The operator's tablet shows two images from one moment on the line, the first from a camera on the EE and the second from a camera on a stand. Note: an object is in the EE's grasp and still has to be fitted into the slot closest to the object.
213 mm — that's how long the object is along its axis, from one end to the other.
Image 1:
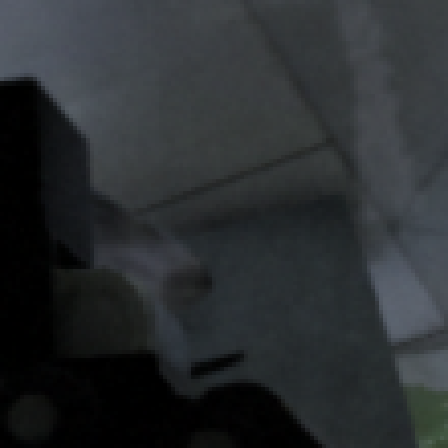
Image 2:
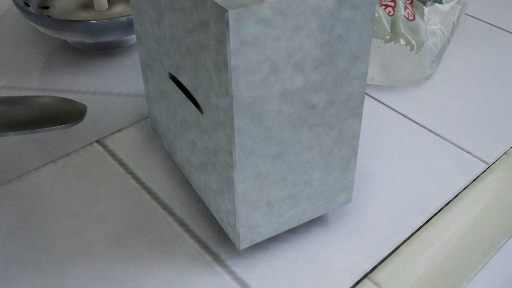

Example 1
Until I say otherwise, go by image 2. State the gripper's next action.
Swing the object's tail end 10° down in the image and 11° away from the camera, pivoting on its leading end. Move the object 3 mm down in the image and 4 mm toward the camera. Then guide it straight in.
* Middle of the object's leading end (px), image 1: [180, 309]
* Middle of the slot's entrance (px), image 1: [190, 371]
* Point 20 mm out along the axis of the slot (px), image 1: [169, 331]
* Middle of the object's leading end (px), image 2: [86, 107]
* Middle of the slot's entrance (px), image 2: [184, 90]
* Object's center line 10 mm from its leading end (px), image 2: [49, 110]
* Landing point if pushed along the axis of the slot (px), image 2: [178, 82]
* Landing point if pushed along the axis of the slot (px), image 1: [210, 368]
